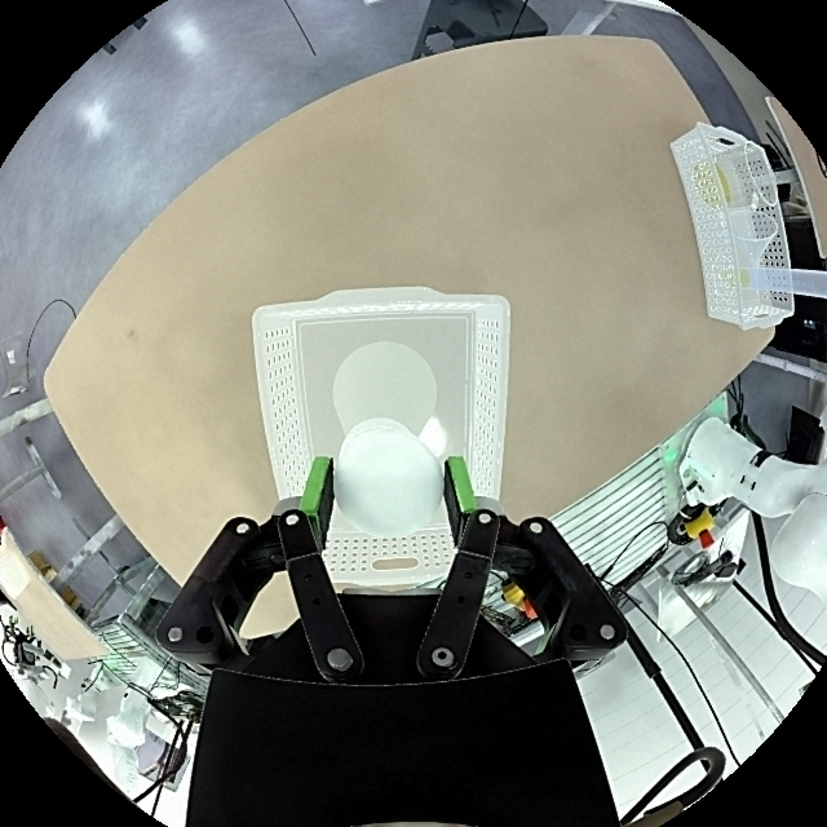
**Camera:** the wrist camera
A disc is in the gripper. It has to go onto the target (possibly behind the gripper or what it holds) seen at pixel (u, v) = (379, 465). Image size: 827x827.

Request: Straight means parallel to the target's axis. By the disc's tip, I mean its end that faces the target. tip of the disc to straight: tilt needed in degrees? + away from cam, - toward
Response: -17°
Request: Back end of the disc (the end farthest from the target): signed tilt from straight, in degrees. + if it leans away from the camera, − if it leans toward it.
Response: -17°
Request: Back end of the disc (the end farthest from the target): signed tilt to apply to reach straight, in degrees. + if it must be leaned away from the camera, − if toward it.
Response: 17°
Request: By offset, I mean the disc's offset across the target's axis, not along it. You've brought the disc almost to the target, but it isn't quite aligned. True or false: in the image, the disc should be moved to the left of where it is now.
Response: True
